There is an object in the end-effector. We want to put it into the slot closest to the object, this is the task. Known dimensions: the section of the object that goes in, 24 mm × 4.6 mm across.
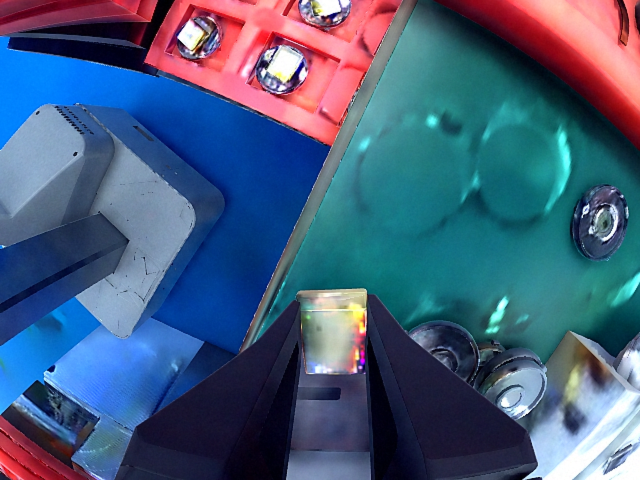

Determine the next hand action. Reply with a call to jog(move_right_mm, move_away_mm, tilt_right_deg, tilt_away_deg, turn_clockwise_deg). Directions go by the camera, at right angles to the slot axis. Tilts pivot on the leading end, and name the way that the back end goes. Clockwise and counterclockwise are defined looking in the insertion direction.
jog(-12.8, 2.6, -1, -3, 0)
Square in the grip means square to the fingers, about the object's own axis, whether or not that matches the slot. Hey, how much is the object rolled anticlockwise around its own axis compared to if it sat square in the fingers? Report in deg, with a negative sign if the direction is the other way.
-4
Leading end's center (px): [337, 371]
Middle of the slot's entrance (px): [306, 393]
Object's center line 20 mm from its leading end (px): [333, 326]
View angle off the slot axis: 48 degrees
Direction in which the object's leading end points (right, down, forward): [0.08, 0.98, 0.21]
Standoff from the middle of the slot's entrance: 11.6 mm
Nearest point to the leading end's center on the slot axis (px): [303, 371]
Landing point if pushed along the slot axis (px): [339, 393]
